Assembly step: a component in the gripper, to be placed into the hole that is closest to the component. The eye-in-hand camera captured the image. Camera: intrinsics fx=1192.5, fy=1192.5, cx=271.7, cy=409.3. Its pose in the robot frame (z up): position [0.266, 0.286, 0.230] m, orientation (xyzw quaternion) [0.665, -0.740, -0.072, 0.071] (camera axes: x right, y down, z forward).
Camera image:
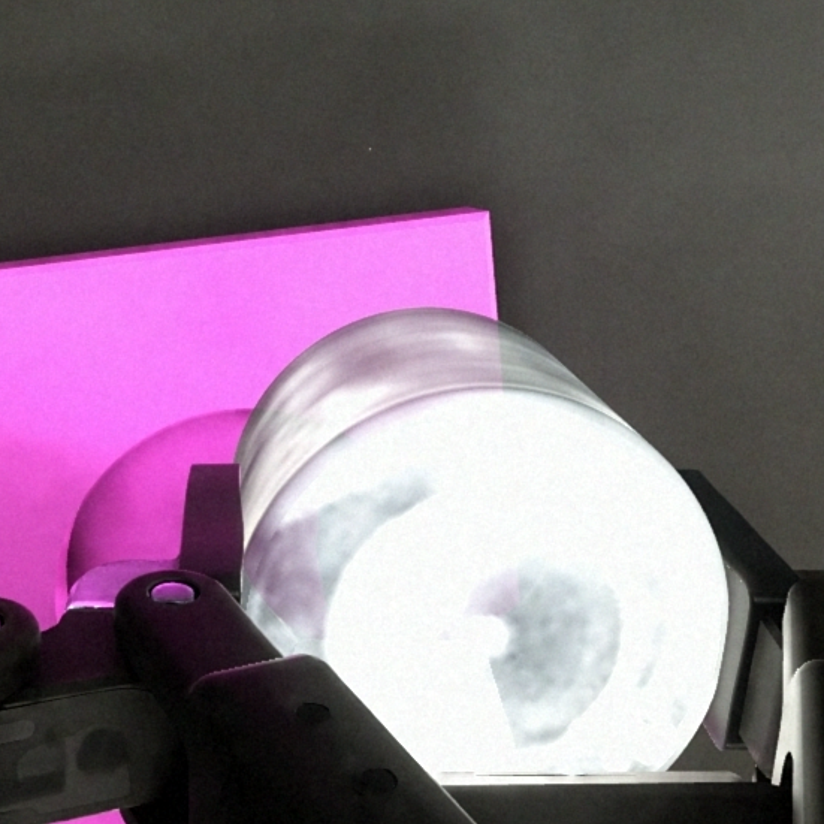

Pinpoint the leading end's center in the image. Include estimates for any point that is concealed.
[408, 506]

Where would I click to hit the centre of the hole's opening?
[237, 608]

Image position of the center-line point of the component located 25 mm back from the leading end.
[434, 569]

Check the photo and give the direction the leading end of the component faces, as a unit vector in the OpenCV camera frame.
[-0.03, -0.26, 0.96]

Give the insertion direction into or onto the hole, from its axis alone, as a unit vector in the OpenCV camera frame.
[-0.01, -0.20, 0.98]

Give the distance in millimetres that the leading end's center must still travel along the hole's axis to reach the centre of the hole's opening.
3 mm

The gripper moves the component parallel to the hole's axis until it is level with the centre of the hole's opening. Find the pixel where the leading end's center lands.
[406, 501]

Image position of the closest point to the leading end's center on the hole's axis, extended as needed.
[237, 615]

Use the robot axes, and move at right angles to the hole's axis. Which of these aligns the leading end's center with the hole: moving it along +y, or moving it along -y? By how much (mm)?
28 mm +y

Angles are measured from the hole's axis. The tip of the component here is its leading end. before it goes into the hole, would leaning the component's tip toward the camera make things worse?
yes

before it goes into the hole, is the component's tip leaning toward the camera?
yes

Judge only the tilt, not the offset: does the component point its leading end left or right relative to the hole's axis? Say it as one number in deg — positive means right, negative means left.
-1

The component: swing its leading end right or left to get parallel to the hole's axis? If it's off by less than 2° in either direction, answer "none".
none

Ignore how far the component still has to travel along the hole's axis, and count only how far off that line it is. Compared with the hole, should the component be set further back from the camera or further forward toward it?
Further back

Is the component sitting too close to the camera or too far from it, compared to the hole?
Too close

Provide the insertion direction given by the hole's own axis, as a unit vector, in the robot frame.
[0.00, 0.00, -1.00]

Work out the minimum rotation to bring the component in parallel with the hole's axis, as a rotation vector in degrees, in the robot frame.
[-1, 4, 0]

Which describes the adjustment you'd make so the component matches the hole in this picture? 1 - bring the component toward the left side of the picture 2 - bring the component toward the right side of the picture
1

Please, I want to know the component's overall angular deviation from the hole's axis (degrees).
4
